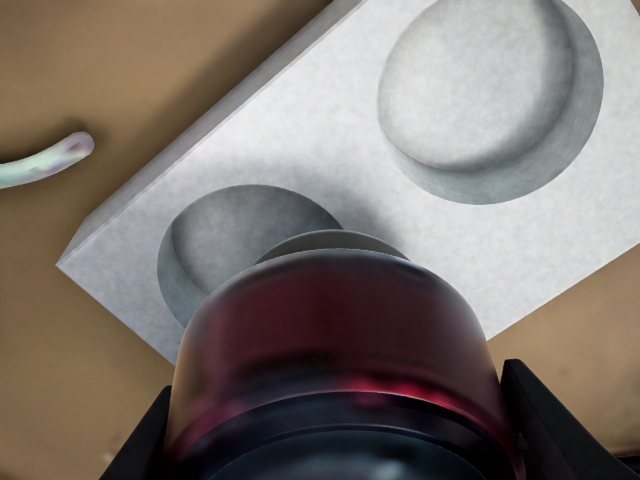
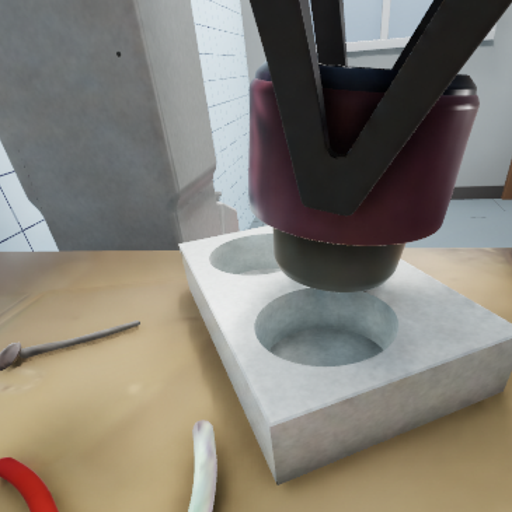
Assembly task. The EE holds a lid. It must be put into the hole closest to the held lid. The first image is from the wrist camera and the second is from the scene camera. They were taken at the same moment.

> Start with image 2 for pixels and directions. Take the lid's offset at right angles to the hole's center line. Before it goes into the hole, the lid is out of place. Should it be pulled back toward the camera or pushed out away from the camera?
Pulled back

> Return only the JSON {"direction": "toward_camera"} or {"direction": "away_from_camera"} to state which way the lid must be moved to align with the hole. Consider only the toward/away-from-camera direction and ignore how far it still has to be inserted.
{"direction": "toward_camera"}

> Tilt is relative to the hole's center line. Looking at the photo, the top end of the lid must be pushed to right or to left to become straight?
left

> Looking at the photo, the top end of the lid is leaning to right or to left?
right

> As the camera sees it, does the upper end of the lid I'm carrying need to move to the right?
No

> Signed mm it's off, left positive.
-3.0 mm

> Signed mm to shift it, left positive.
3.0 mm
